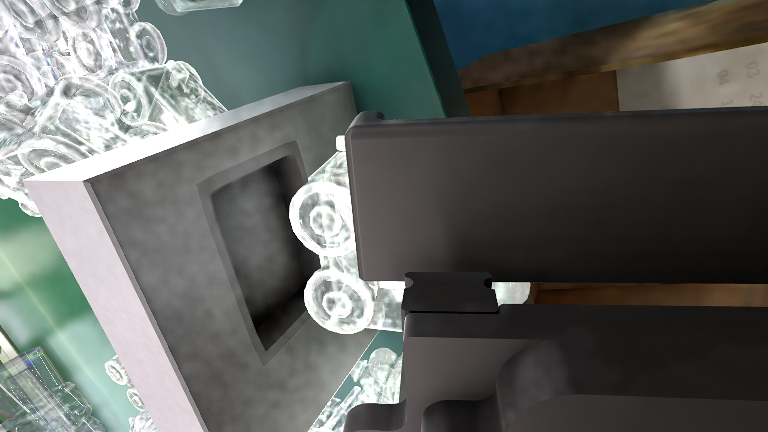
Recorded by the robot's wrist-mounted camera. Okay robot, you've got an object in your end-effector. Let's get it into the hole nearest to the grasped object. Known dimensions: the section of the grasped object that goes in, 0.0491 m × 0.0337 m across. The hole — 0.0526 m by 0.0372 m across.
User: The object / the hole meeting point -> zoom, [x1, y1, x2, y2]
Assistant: [30, 2, 460, 432]
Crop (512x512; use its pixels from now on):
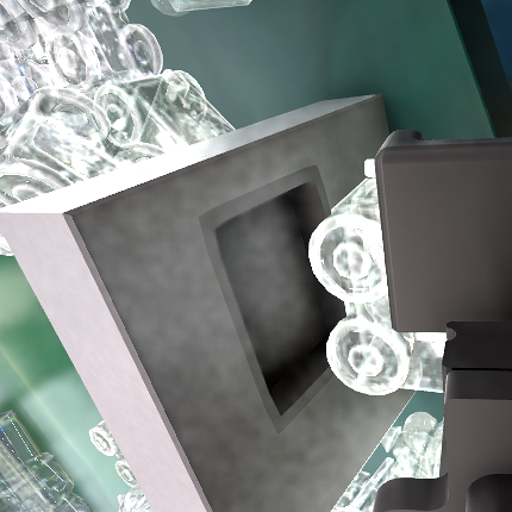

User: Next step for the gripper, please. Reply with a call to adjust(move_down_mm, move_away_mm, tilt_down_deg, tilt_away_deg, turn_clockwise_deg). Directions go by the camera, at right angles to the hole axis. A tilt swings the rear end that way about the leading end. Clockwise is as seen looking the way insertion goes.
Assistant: adjust(4.9, -6.0, 3, -16, -1)

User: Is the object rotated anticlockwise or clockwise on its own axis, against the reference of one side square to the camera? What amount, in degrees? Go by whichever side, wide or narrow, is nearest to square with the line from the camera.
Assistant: 29° anticlockwise

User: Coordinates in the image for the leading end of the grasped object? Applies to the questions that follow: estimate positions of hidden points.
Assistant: (340, 278)

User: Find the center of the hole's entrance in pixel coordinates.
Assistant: (297, 293)

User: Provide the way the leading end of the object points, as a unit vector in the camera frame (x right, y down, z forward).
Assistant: [-0.98, -0.02, 0.21]

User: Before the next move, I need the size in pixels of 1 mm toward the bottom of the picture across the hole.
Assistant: 3.8

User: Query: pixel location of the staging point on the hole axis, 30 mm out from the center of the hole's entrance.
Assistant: (395, 303)

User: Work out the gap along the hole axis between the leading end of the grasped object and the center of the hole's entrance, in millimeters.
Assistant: 9

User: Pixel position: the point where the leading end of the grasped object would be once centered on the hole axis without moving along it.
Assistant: (324, 296)

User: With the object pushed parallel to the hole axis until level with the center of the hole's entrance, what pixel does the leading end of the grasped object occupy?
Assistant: (314, 276)

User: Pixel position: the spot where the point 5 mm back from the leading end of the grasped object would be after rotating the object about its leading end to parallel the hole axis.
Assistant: (356, 280)
